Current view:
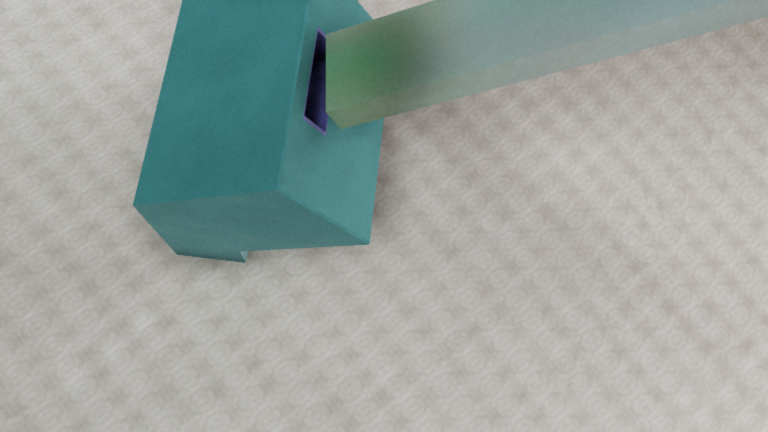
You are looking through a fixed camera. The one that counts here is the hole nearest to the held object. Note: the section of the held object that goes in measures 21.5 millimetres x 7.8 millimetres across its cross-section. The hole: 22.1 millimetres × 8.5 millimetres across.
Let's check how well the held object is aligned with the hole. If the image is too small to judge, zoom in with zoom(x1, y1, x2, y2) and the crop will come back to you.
zoom(220, 0, 610, 390)
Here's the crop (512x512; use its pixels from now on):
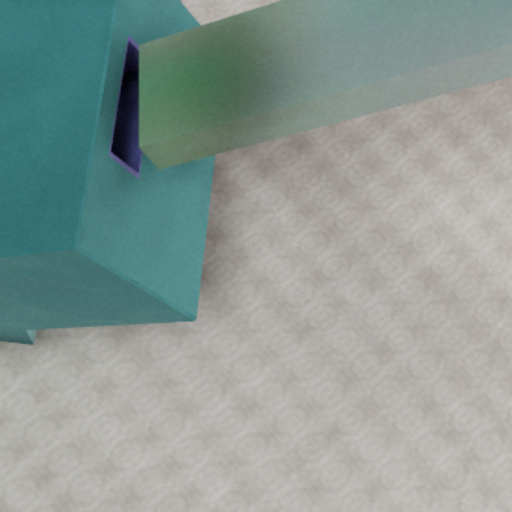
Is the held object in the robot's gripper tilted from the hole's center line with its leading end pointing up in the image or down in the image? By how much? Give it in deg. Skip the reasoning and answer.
Down, 4°
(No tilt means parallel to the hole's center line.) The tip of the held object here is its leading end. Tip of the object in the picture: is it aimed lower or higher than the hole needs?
lower
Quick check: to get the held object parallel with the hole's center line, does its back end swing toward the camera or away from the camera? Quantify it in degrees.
Toward, 11°
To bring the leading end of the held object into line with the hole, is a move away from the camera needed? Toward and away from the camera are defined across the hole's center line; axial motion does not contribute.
No
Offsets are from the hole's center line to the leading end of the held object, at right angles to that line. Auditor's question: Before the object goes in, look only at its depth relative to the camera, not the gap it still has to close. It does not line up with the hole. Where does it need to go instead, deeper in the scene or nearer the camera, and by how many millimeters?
Nearer the camera, 1 mm
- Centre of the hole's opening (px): (133,106)
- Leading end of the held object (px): (148,107)
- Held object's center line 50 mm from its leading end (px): (434,23)
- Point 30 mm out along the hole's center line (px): (288,75)
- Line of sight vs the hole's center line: 58°
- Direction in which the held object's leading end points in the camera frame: [-0.93, 0.19, 0.32]
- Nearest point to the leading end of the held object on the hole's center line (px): (145,104)
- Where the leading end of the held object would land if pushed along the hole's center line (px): (136,109)
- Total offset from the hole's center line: 1 mm
